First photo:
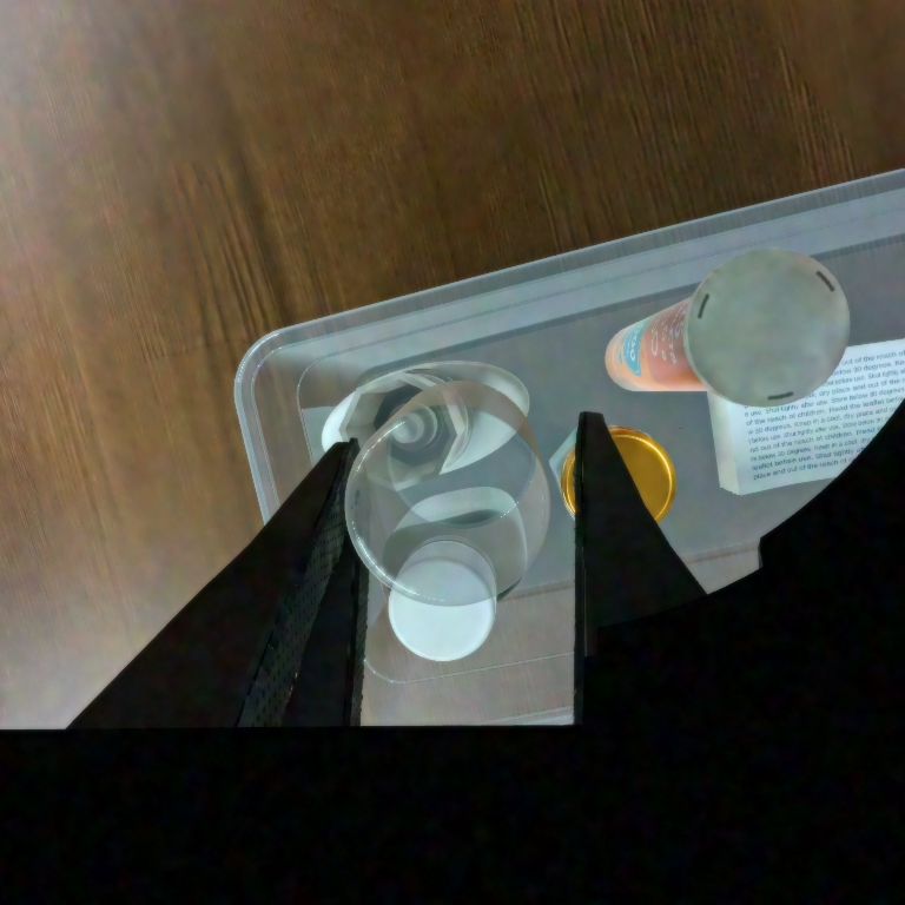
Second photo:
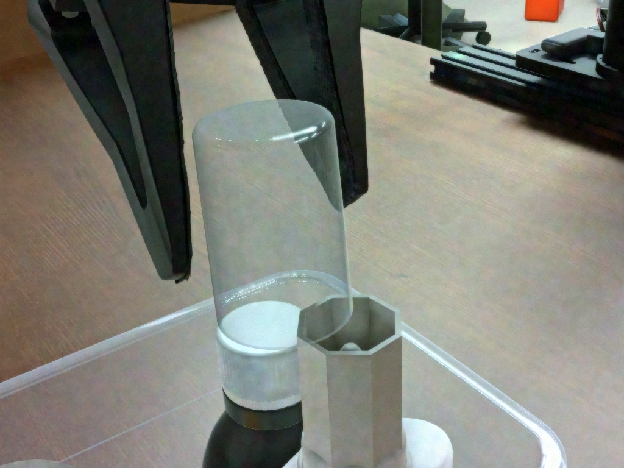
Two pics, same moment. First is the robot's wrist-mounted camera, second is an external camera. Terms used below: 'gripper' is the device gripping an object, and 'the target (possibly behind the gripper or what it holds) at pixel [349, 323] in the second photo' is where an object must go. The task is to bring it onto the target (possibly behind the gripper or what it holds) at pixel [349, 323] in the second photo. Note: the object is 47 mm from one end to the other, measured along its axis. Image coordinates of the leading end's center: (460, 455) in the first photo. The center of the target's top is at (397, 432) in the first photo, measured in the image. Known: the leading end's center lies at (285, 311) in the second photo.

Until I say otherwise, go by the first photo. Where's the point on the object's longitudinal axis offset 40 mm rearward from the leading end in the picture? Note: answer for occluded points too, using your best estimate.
(449, 499)

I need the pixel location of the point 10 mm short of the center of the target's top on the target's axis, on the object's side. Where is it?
(390, 435)

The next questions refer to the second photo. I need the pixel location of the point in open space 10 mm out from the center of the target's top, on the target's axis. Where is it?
(348, 287)

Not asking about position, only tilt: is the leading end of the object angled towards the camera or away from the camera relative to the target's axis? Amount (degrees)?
towards, 4 deg

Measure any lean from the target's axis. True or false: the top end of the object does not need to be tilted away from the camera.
True

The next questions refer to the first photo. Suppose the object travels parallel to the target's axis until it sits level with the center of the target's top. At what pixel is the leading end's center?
(462, 453)

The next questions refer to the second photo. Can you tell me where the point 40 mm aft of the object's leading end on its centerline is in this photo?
(266, 149)

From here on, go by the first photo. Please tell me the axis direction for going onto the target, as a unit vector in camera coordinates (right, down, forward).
[0.07, -0.09, 0.99]

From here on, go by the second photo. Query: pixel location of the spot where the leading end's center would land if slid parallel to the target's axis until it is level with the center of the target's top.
(286, 327)
